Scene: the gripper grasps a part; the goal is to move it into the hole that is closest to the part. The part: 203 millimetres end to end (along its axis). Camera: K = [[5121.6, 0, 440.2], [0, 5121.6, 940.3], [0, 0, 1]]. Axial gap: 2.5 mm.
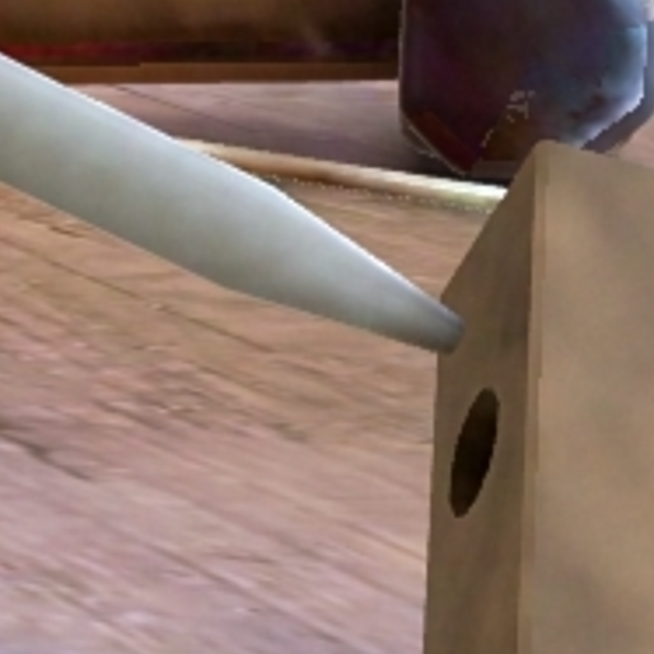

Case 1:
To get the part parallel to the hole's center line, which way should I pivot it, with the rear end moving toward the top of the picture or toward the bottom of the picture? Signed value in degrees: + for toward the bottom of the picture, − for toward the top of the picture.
10.2

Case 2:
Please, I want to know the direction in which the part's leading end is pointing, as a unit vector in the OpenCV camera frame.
[0.85, 0.37, 0.36]

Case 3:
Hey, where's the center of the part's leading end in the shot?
(455, 338)

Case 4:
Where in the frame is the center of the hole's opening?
(473, 452)

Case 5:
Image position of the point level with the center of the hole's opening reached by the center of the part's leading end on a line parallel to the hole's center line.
(501, 350)

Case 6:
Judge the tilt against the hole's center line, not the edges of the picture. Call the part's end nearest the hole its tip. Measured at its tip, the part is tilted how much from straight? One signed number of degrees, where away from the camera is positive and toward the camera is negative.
+3.7°

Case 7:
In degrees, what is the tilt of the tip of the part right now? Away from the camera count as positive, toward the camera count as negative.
+3.7°

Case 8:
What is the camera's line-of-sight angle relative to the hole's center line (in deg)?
74.1°

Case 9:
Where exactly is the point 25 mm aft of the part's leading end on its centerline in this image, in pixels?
(12, 123)
